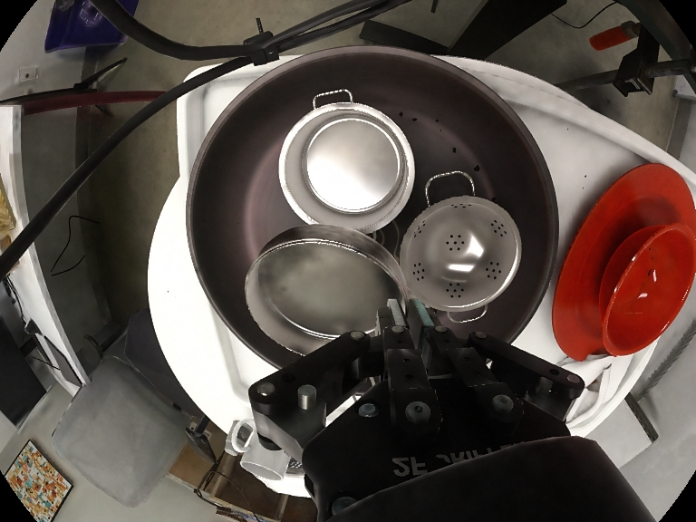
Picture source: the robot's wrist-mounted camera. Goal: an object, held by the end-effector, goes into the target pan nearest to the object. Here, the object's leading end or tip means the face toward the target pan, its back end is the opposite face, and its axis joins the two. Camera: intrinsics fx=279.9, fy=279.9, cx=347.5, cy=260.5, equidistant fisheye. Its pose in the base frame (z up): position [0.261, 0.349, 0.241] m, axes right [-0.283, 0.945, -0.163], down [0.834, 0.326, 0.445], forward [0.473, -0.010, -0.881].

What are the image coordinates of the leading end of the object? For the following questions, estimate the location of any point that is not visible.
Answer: (328,289)
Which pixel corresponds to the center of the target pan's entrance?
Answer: (360,268)
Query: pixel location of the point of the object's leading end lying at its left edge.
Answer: (259,269)
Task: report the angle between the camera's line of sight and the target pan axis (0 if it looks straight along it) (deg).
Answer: 29.0
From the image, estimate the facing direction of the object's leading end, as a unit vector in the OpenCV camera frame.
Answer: [0.11, -0.56, 0.82]
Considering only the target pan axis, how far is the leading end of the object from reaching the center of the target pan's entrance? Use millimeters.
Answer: 34.1 mm
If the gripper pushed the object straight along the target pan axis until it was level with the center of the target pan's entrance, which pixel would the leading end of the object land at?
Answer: (338,265)
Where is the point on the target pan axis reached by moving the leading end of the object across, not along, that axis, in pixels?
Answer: (353,294)
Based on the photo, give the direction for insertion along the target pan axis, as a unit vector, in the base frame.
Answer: [0.00, 0.00, -1.00]
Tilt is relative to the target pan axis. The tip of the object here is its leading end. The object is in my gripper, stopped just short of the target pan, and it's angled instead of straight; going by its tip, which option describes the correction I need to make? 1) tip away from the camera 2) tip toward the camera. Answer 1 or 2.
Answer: 1
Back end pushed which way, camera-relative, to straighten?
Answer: Toward the camera.
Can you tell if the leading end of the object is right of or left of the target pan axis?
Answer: Left
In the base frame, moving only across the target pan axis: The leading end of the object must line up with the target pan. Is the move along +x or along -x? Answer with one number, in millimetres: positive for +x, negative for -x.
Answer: -3.0
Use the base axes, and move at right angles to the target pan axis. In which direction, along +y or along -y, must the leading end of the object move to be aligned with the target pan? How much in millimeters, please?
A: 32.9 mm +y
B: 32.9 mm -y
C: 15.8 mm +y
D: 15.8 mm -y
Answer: C
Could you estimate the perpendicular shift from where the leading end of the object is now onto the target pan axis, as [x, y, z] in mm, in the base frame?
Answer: [-3.0, 15.8, 0.0]
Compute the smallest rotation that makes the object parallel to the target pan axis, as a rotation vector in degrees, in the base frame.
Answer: [5, -7, 0]
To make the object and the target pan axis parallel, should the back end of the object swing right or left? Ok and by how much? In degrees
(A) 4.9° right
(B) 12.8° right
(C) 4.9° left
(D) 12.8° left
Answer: C
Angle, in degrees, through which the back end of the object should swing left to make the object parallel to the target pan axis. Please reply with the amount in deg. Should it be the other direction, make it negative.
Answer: +4.9
